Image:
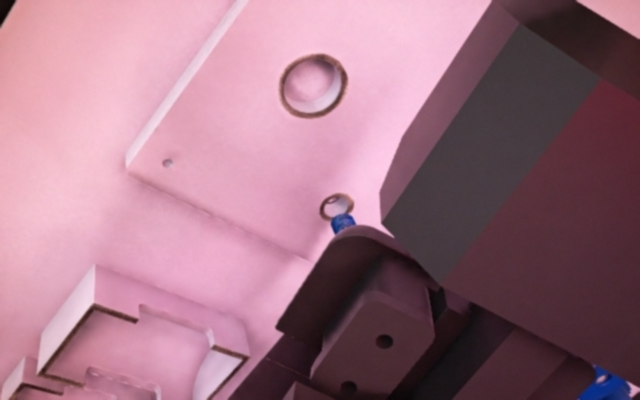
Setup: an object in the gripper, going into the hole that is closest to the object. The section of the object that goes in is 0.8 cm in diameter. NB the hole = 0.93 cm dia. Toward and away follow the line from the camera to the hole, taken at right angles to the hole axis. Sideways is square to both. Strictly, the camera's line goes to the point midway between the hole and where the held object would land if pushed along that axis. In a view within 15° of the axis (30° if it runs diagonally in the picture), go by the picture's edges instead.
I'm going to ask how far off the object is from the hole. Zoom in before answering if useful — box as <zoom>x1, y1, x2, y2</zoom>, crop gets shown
<zoom>270, 160, 370, 260</zoom>
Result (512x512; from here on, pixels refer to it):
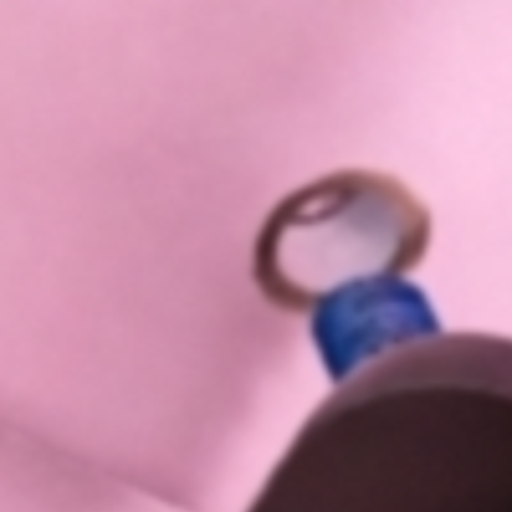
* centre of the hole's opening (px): [341, 244]
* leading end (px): [369, 318]
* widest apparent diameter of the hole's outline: 133 px
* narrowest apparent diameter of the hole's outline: 101 px
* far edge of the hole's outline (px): [363, 290]
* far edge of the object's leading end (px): [388, 359]
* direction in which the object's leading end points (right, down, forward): [-0.24, -0.57, 0.78]
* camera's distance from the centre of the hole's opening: 23.0 cm
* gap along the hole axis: 13 mm
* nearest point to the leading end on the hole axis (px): [392, 352]
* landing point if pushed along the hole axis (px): [319, 210]
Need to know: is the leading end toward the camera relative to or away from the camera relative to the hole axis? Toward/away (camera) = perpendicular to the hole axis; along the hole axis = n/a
toward
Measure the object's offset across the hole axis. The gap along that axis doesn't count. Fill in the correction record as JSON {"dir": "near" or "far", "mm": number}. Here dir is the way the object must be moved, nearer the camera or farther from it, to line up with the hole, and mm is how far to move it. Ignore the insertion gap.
{"dir": "far", "mm": 4}
